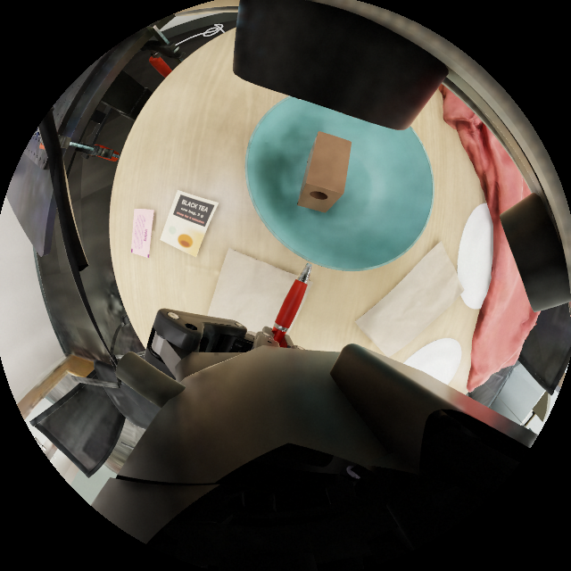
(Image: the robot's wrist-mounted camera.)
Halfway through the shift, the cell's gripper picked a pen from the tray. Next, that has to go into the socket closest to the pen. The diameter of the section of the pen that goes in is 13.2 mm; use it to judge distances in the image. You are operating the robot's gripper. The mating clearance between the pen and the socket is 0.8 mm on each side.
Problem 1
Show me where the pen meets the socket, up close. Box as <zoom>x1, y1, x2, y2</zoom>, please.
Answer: <zoom>220, 170, 380, 330</zoom>
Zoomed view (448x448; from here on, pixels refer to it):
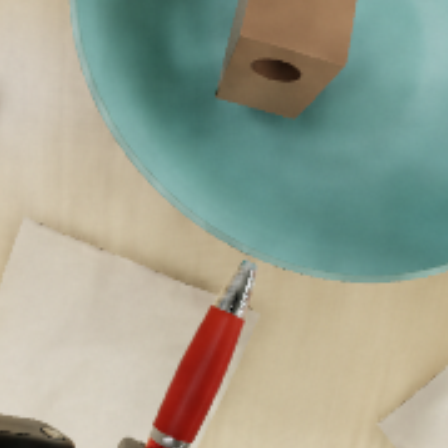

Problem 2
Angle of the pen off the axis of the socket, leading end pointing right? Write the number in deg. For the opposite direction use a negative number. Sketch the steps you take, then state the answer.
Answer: Leading end at [251, 262]
50 mm back along its center line: [176, 426]
If it were straight, that would be at [208, 438]
The difference has a component of 34.7 px left
At about 3.58 px/mm, that's 34.7 / 3.58 = 9.7 mm
Its tail end leans asin(9.7 / 50) = 11° that way, so its leading end points right
Final answer: 11

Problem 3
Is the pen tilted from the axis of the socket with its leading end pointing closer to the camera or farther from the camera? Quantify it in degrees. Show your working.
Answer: If it were straight, the pen would be seen about 85° from end-on
It's seen about 86° from end-on
Its tail end leans 86 - 85 = 1° farther from the camera, so its leading end points closer to the camera
Final answer: 1° closer

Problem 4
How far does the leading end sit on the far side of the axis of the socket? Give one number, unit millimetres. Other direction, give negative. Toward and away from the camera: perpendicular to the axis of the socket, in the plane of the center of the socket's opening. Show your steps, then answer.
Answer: Leading end at [251, 262], socket at [276, 70]
Gap along the axis ≈ 55.2 mm
Pushed straight in, it lands at [290, 78]
Its miss has a component of 4.2 px farther from the camera
Scale that way ≈ 1.38 px/mm
Offset = 4.2 / 1.38 = 3.0 mm
Final answer: 3.0

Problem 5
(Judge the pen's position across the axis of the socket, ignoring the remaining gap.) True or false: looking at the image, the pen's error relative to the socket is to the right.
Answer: True

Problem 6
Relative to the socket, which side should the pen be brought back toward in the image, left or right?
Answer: Left

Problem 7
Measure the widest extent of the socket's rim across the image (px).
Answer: 52

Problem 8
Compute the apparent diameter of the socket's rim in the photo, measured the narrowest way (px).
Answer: 21

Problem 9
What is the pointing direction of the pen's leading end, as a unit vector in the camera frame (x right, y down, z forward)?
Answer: [0.41, -0.91, -0.07]
